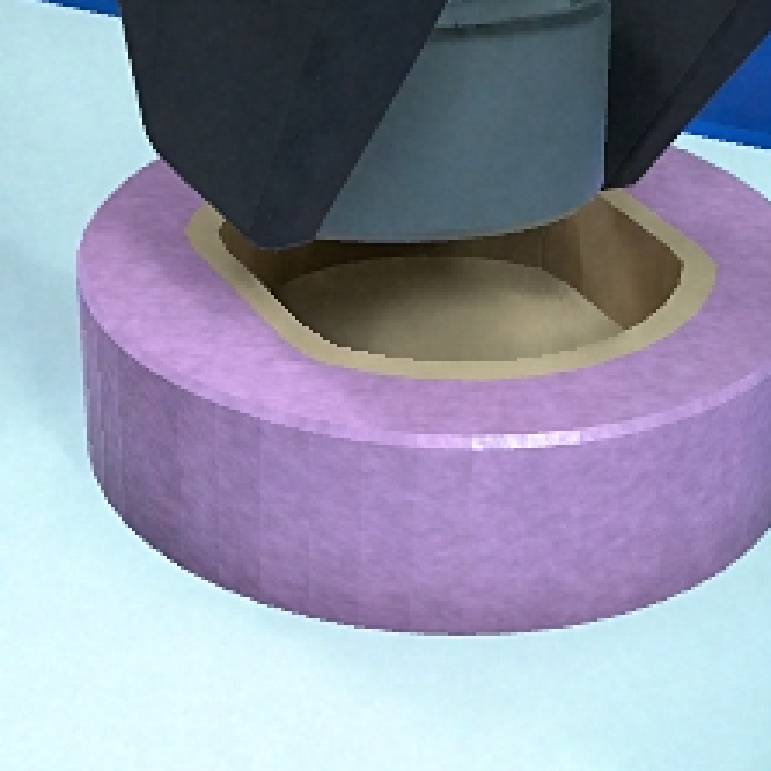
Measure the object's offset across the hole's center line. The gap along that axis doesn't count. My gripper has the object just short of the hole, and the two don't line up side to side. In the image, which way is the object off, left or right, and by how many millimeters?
Left, 4.3 mm

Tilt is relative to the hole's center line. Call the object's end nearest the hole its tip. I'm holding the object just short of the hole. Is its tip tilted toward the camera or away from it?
Toward the camera.
